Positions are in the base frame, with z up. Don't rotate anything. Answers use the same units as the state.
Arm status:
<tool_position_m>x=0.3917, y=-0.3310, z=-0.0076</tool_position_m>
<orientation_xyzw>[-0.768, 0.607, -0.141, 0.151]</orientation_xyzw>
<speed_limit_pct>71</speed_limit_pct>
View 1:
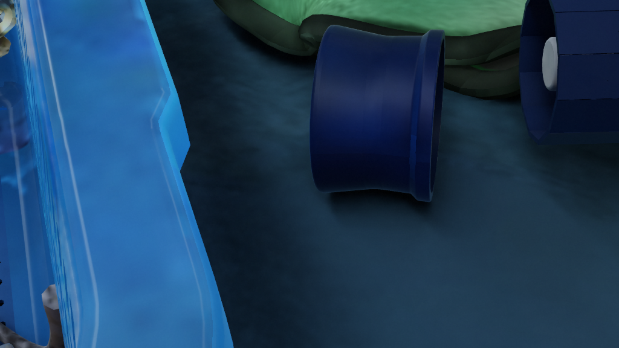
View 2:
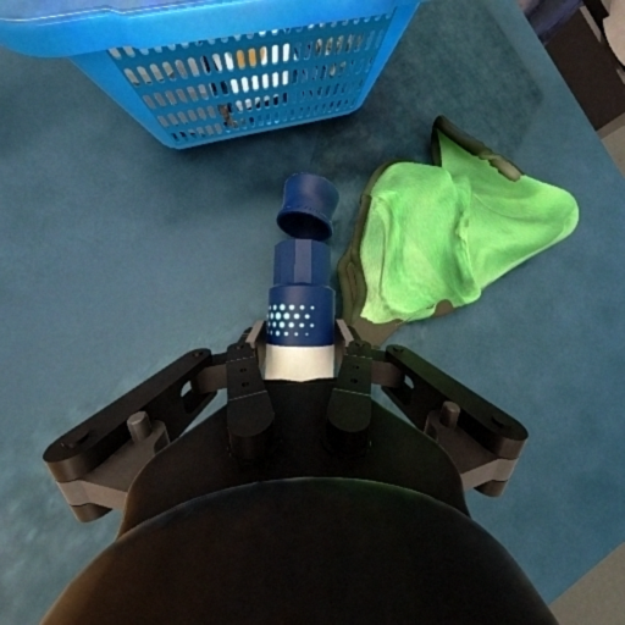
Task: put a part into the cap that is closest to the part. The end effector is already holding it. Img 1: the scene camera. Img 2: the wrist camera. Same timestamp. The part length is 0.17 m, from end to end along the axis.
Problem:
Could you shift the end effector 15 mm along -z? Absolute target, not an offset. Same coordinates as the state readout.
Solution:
x=0.3917, y=-0.3310, z=-0.0226
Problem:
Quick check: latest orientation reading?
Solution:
[-0.768, 0.607, -0.141, 0.151]
